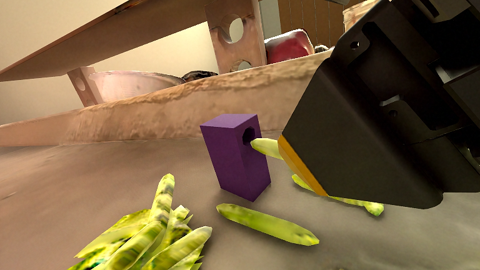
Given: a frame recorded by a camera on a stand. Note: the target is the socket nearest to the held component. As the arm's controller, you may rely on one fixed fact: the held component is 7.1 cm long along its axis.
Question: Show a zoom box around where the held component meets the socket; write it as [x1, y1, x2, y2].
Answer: [210, 90, 310, 190]
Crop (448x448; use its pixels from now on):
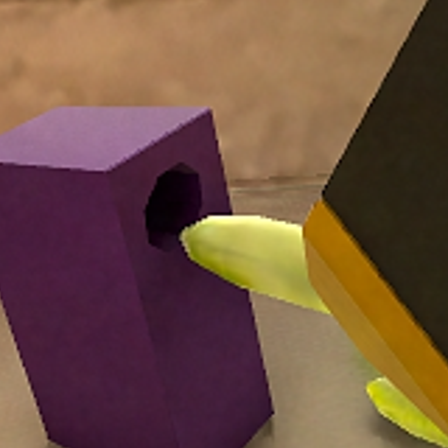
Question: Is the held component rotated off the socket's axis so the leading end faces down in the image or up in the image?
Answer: up
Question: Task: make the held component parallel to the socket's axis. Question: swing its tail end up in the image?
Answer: yes
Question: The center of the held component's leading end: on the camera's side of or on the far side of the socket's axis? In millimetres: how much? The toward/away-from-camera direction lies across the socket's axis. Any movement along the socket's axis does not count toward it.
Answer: far side, 2.5 mm
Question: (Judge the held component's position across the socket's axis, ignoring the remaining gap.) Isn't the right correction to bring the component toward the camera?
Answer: Yes
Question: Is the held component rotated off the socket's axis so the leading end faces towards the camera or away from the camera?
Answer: towards
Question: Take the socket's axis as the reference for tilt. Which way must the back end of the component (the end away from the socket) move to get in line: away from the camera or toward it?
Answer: Toward it
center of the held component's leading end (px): (183, 234)
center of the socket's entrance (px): (174, 207)
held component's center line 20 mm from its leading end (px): (277, 259)
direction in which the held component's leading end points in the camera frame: [-0.76, -0.19, 0.62]
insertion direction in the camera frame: [-0.73, -0.08, 0.68]
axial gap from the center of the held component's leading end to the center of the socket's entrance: 1.0 mm
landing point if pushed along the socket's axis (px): (179, 233)
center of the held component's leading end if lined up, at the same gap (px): (178, 207)
